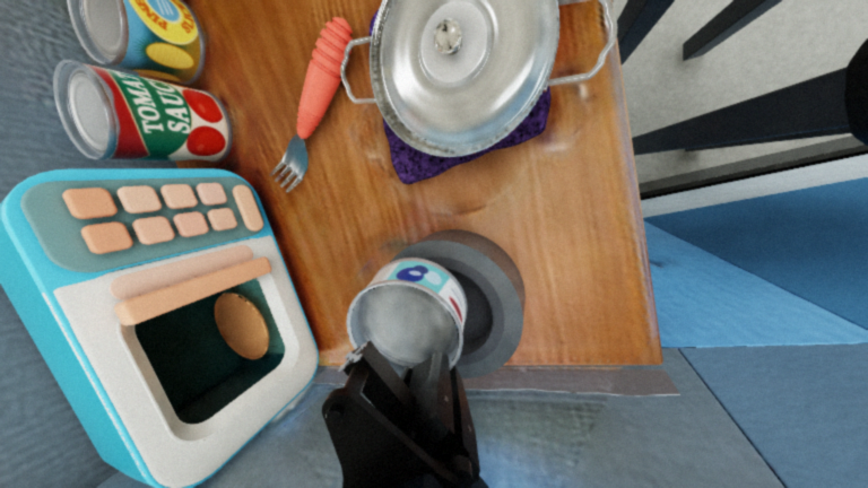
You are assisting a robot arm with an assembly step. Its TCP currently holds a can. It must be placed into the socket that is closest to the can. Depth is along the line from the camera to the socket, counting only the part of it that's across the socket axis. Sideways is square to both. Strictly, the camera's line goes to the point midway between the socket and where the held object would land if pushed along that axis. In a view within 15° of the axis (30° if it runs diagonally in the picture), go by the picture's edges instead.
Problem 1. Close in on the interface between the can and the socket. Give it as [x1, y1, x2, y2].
[310, 180, 540, 410]
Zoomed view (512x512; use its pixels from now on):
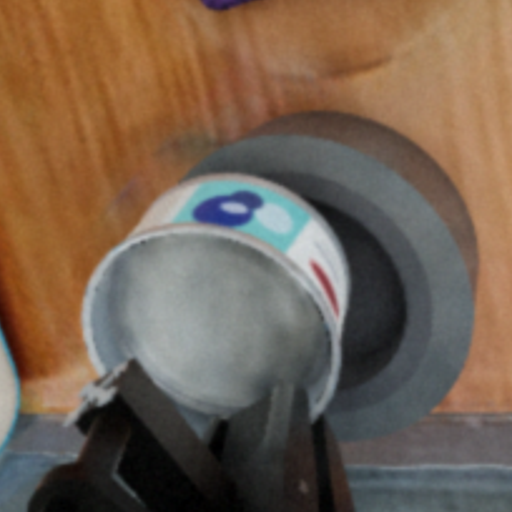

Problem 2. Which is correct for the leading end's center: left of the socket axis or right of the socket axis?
left

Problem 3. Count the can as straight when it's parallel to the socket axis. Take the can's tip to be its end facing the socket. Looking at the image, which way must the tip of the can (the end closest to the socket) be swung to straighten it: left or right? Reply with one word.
right

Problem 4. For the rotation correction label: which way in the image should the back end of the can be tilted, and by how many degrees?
Left, 10°

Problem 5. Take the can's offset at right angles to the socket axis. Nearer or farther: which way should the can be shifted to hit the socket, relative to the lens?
Farther
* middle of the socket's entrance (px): (297, 297)
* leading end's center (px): (238, 275)
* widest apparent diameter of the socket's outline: 219 px
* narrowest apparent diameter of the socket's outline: 181 px
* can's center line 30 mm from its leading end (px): (208, 340)
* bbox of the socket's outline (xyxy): [200, 195, 405, 392]
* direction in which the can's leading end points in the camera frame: [0.19, -0.33, 0.92]
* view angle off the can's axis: 35°
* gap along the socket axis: 14 mm
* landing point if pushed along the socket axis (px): (256, 255)
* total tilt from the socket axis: 10°
